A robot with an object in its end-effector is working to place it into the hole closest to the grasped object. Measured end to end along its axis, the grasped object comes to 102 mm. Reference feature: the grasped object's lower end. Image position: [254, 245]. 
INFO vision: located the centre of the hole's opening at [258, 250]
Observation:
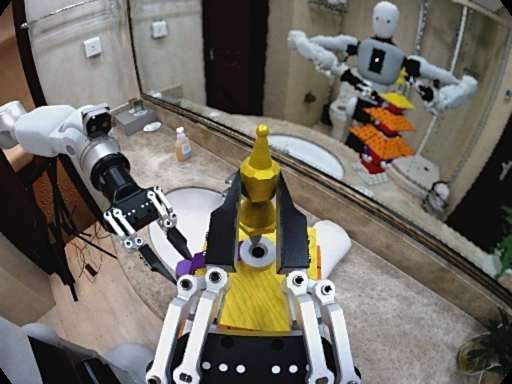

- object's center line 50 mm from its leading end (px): [257, 200]
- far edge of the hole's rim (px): [258, 243]
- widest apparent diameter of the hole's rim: 18 px
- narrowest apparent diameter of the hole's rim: 15 px
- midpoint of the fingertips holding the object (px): [259, 170]
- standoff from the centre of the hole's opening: 0.7 mm
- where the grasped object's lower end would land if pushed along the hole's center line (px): [254, 245]
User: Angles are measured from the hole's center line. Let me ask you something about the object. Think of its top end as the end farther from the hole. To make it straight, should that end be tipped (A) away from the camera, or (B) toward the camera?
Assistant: B
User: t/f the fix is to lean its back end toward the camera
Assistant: true
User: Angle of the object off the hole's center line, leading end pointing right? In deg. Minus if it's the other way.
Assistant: -1
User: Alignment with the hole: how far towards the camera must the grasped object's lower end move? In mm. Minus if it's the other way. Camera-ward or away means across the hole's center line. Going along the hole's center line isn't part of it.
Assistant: 4.7
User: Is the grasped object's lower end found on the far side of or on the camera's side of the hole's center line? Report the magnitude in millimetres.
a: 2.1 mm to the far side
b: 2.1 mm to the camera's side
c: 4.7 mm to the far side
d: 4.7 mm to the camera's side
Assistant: c
